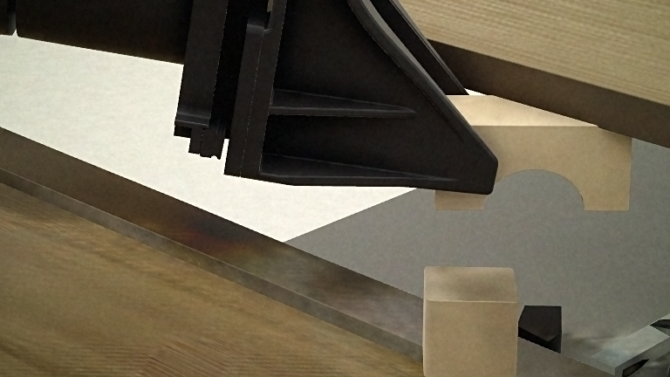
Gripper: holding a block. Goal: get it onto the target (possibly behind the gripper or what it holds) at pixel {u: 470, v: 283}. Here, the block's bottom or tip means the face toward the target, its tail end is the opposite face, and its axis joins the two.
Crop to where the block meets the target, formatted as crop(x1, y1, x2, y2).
crop(340, 20, 670, 350)
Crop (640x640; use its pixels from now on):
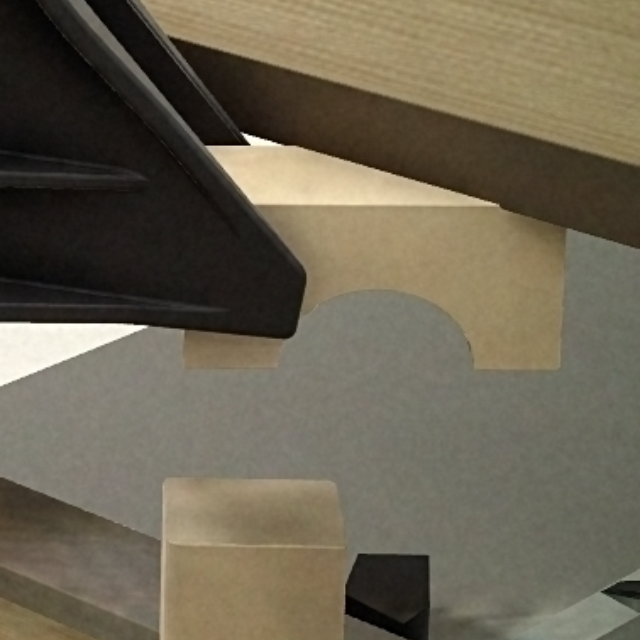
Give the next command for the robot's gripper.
Shift the block 18 mm left and 2 mm away from the camera. Then guide it straight on.
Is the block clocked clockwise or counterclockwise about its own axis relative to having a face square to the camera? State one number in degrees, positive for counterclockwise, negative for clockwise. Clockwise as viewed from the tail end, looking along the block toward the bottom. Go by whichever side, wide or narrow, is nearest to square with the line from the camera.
4
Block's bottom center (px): [366, 337]
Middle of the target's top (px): [253, 510]
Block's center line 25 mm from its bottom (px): [370, 197]
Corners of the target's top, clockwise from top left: [161, 476], [338, 478], [348, 546], [164, 543]
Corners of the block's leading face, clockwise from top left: [179, 305], [541, 307], [559, 371], [183, 368]
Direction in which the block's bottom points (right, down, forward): [0.00, 0.93, 0.37]
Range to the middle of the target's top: 71.2 cm
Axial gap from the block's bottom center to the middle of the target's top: 33 mm
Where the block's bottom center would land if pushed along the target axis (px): [358, 518]
